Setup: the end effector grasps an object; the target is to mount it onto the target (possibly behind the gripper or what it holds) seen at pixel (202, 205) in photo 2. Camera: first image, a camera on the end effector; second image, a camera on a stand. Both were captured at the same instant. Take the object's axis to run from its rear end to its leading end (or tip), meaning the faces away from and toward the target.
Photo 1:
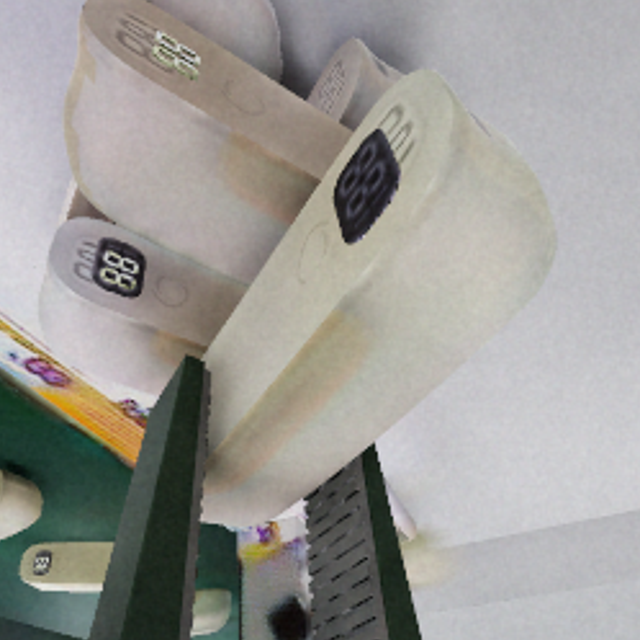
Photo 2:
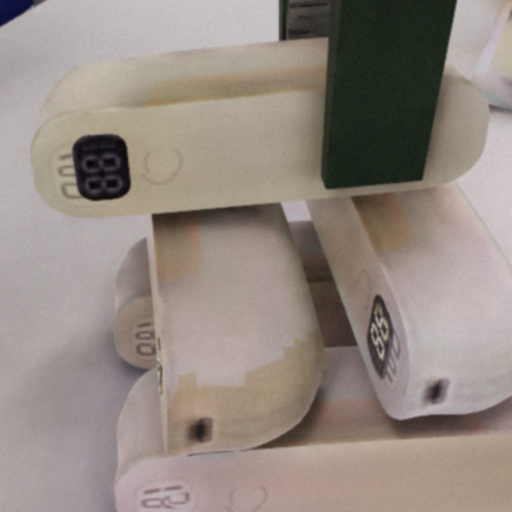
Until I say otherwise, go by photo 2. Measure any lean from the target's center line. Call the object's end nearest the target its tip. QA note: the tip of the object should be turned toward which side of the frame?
Left
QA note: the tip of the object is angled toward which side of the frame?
Right
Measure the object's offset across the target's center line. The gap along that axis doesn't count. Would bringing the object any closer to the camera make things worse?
No
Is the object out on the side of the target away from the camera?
Yes
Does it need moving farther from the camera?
No.
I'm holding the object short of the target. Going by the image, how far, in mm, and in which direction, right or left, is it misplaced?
12.0 mm, right
